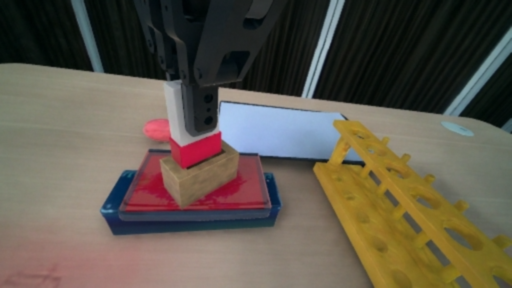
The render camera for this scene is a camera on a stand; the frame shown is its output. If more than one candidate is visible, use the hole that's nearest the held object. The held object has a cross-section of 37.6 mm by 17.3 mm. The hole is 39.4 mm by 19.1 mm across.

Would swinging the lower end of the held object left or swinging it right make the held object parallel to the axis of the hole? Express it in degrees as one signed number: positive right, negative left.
-2
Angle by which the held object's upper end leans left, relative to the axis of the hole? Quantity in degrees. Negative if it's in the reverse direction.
2
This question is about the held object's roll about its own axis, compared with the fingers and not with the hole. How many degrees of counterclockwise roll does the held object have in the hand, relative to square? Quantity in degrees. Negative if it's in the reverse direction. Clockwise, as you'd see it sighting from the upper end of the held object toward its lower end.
4
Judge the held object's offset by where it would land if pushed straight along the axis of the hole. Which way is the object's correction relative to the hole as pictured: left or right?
Right
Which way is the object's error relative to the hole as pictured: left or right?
Left
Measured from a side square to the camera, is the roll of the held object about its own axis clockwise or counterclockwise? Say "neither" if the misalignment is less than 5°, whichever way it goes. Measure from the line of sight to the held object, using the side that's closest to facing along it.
Counterclockwise
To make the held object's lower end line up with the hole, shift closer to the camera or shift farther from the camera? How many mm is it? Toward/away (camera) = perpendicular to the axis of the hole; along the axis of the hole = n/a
Farther, 2.0 mm
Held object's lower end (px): (197, 154)
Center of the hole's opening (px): (202, 154)
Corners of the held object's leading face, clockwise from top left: (172, 158), (210, 142), (221, 151), (182, 169)
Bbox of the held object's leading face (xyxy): [172, 142, 221, 169]
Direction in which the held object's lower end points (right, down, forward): [-0.12, 0.80, 0.59]
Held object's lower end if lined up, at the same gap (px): (202, 153)
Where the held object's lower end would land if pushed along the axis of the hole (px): (197, 156)
